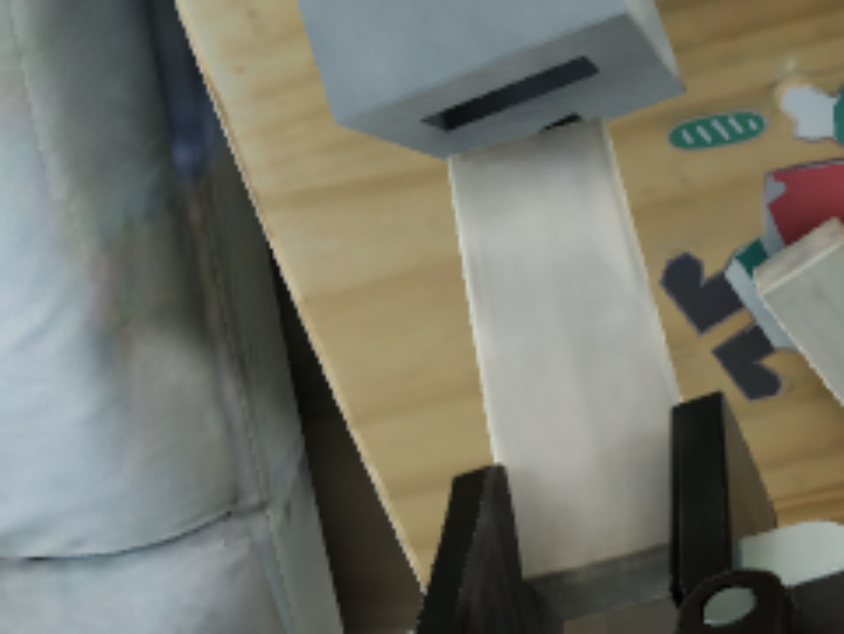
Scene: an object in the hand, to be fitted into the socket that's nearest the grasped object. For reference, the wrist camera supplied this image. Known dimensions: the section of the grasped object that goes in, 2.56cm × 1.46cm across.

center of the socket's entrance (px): (512, 95)
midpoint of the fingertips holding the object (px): (615, 496)
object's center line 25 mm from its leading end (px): (558, 281)
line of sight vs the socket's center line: 78.0°
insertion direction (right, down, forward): [-0.34, -0.94, 0.09]
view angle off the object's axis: 44.7°
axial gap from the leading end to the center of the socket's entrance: 9.3 mm
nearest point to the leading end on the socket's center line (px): (532, 151)
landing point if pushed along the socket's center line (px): (515, 111)

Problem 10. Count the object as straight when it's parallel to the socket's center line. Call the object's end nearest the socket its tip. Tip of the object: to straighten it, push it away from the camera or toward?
Toward

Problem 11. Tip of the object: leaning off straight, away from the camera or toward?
Away

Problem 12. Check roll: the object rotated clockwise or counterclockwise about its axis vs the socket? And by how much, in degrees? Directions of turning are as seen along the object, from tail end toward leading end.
9.6° clockwise

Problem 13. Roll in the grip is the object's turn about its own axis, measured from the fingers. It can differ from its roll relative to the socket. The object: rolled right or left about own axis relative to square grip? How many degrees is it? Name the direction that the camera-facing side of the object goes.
10.9° right

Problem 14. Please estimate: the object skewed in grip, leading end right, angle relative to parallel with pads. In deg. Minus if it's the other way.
-3.7

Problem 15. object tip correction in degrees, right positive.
-5.1

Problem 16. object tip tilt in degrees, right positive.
5.1

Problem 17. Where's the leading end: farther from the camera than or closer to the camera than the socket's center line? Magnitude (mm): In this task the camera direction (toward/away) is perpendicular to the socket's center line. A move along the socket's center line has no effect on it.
Can't tell exactly from this view: somewhere between 8.0 mm farther and 19.0 mm farther. I'd look again from closer, or from another side.
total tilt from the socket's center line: 36.9°
